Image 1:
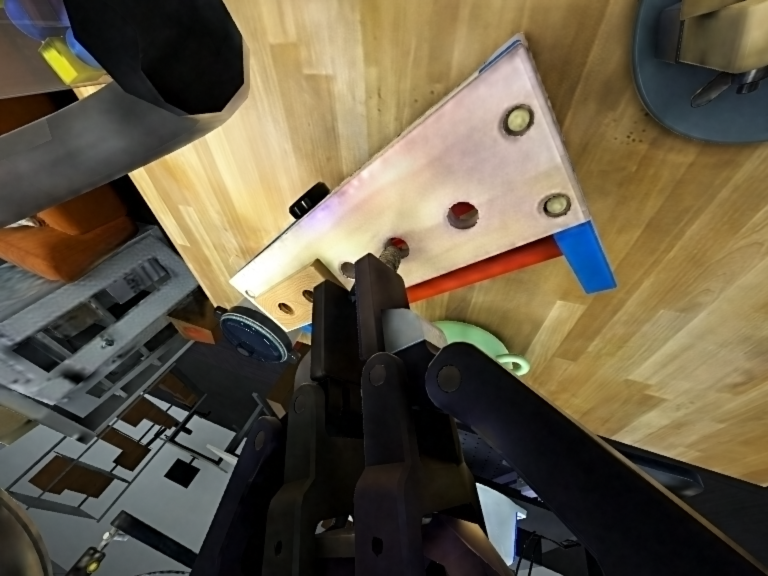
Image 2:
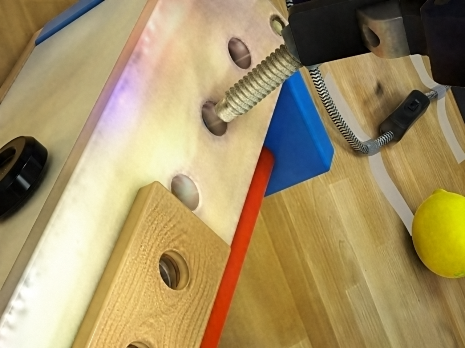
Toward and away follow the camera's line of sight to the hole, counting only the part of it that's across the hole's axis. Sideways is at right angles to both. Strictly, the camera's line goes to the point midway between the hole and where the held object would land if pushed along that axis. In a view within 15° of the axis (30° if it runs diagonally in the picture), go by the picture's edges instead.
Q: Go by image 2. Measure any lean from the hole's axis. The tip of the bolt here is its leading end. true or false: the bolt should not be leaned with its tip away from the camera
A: false
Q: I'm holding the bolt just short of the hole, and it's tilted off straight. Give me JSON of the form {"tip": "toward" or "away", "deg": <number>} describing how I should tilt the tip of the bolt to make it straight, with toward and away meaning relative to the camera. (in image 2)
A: {"tip": "away", "deg": 9.4}
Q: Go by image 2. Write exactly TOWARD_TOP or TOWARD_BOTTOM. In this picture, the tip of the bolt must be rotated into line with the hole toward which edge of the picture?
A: TOWARD_TOP
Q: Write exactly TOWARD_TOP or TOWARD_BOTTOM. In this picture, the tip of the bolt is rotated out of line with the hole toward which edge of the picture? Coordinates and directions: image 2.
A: TOWARD_BOTTOM
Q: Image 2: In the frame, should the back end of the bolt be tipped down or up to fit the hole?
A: down
